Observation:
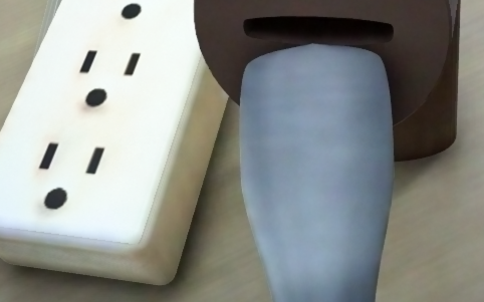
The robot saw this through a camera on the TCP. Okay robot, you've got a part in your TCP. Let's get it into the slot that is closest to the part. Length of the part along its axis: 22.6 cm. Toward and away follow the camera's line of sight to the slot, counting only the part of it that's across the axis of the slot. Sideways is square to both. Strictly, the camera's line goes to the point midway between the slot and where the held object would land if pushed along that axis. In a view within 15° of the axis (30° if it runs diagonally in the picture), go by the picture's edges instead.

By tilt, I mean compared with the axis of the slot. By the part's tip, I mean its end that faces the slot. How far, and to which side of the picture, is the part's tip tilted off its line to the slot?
12° to the left

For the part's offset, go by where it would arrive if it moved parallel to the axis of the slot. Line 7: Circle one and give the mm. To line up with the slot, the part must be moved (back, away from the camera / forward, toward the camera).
Forward, toward the camera, 1.9 mm

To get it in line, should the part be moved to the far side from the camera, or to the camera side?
To the camera side, 1.9 mm.
